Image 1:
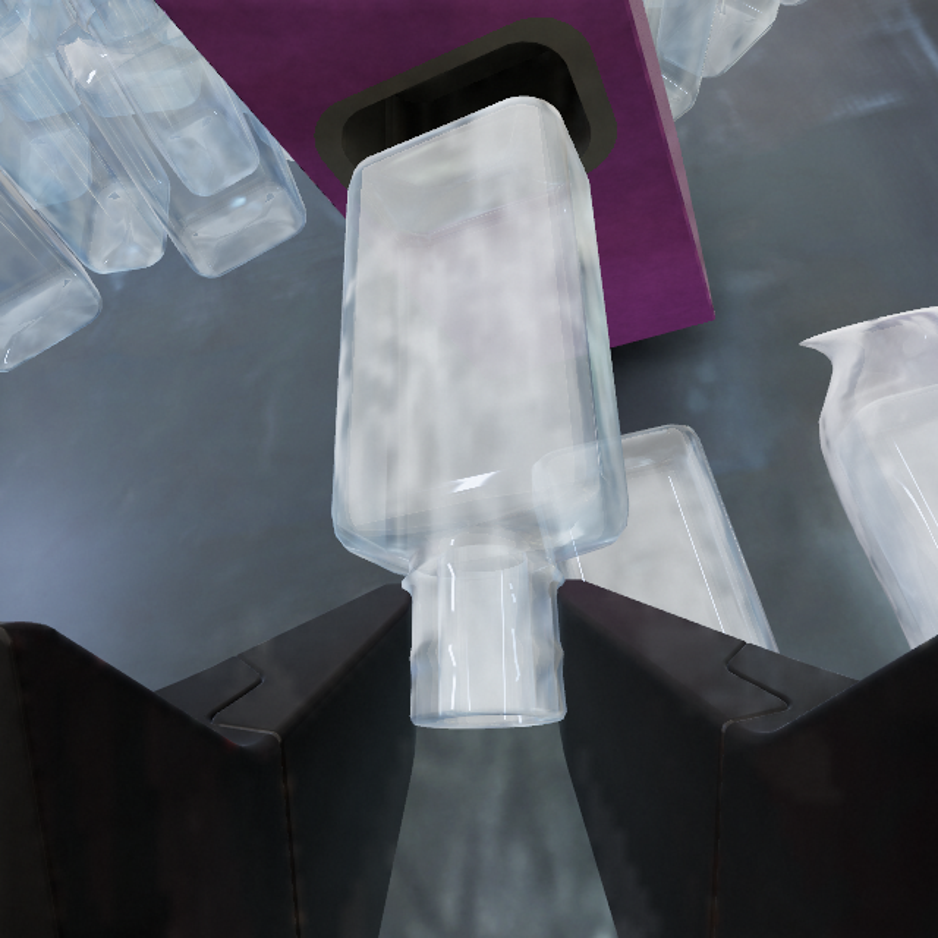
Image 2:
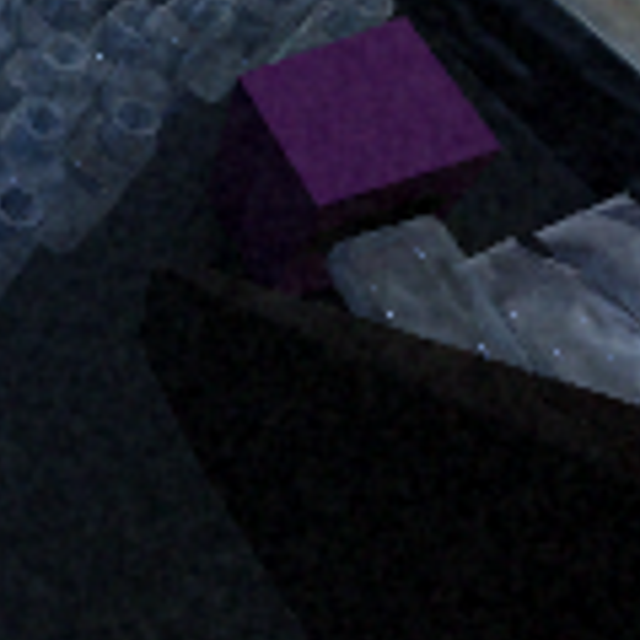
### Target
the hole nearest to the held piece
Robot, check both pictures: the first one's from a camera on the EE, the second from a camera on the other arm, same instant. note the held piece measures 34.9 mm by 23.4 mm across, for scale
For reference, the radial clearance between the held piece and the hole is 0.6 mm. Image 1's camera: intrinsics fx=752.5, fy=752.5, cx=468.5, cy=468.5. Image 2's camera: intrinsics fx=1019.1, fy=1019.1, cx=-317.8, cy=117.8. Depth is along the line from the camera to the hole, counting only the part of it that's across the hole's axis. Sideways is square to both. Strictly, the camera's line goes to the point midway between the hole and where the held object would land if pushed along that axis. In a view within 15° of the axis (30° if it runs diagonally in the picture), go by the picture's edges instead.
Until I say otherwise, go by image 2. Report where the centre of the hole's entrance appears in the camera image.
[376, 224]
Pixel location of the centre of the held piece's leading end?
[377, 238]
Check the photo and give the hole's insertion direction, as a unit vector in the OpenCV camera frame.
[-0.21, -0.83, 0.52]
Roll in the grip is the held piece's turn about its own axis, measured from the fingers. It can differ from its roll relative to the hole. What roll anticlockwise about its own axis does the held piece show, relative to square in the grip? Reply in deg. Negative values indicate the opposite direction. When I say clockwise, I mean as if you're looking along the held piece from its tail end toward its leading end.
25
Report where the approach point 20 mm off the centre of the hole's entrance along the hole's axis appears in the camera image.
[411, 277]
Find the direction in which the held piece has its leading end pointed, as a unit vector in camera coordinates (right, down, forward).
[-0.20, -0.83, 0.53]
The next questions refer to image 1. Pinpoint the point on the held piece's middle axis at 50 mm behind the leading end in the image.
[478, 467]
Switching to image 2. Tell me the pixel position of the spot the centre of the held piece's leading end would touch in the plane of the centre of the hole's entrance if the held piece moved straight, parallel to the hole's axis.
[371, 228]
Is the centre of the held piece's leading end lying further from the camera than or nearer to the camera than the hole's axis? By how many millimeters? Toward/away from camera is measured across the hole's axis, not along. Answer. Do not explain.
further, 2.2 mm
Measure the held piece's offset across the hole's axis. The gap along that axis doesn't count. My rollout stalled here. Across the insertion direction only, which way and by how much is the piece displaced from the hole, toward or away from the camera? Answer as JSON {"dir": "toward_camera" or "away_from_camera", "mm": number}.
{"dir": "away_from_camera", "mm": 2.2}
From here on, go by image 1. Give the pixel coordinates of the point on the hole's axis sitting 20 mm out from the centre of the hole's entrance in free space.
[471, 244]
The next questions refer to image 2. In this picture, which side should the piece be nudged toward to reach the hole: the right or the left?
It should be nudged toward the right.
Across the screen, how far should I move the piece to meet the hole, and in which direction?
2.1 mm to the right
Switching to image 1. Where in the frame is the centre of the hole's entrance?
[466, 141]
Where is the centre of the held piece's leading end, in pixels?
[468, 175]
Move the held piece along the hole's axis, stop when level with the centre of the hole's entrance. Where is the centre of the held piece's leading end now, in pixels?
[467, 157]
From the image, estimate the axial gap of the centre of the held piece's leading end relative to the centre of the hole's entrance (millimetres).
3.8 mm
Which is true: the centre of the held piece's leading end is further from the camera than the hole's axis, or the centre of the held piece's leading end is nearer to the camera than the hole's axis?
further
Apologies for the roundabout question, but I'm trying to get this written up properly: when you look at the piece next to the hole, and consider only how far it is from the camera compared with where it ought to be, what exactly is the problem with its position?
It's too far from the camera
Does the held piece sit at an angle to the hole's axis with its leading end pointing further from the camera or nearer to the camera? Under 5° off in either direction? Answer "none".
none
